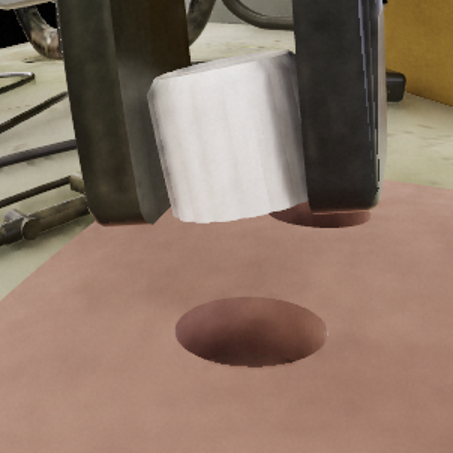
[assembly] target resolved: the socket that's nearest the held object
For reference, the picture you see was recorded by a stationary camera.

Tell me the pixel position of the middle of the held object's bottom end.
x=250, y=195
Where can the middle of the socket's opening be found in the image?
x=250, y=328
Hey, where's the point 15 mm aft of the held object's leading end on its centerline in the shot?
x=225, y=71
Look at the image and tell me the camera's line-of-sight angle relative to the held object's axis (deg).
73°
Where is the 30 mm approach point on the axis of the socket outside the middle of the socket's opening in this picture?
x=252, y=98
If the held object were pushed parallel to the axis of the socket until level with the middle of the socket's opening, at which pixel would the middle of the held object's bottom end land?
x=250, y=329
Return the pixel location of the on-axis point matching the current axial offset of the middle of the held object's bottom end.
x=250, y=194
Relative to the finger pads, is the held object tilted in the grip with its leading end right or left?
right
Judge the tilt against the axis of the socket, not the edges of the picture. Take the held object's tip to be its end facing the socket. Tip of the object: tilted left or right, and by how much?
Right by 12°
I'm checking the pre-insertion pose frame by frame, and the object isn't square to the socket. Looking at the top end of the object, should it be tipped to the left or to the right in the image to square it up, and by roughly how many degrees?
To the right, about 12°
